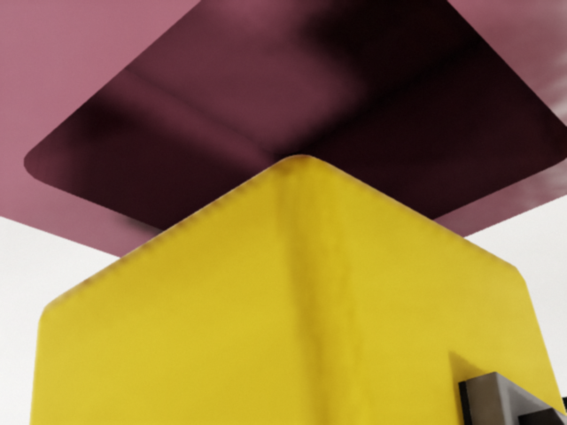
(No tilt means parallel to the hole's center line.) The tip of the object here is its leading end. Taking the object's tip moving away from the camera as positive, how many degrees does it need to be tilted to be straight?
1.8°
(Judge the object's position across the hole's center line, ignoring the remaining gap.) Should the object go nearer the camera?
Yes
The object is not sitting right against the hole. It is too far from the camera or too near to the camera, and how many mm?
Too far from the camera, by 22 mm.
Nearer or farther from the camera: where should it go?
nearer
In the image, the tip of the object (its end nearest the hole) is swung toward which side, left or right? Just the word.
left
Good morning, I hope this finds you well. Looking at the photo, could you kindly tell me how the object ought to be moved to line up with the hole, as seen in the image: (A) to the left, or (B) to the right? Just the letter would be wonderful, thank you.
B
